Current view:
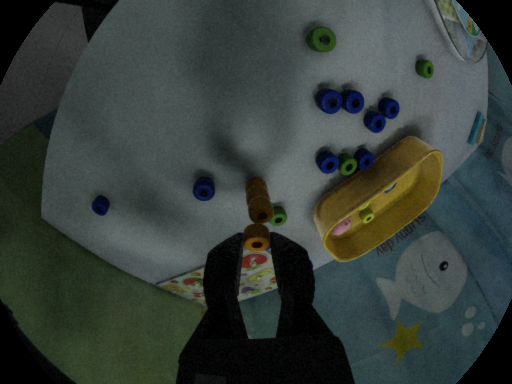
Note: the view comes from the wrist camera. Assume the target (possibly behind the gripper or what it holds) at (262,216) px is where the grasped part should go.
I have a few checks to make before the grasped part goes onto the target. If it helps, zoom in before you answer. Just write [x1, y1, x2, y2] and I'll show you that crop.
[210, 160, 310, 260]
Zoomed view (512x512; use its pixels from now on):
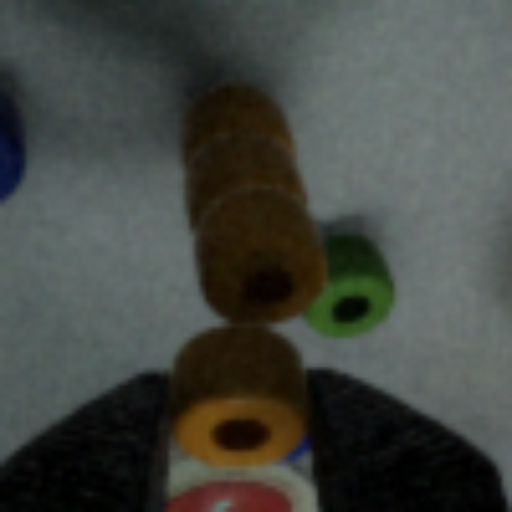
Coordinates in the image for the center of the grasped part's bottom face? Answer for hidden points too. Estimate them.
(237, 361)
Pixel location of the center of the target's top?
(266, 289)
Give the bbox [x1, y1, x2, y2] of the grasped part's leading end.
[174, 319, 300, 398]
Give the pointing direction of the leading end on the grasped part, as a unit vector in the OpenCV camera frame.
[-0.03, -0.63, 0.77]
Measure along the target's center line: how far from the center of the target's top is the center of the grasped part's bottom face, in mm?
11.4 mm
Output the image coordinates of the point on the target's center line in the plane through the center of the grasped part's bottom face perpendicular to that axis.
(276, 329)
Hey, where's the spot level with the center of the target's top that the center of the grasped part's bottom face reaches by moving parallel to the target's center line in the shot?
(229, 320)
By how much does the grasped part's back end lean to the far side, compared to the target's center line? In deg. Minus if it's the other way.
-1
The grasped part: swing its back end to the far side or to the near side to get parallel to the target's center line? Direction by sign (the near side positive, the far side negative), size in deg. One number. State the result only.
-1
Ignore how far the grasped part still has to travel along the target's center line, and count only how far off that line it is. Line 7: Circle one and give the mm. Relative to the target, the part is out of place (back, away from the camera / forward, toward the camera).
Back, away from the camera, 7.5 mm
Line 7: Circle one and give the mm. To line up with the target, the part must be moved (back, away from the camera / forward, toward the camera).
Forward, toward the camera, 7.5 mm
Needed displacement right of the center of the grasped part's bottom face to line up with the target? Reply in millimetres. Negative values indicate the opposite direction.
9.3
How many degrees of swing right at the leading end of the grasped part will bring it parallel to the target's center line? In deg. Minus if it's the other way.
-7
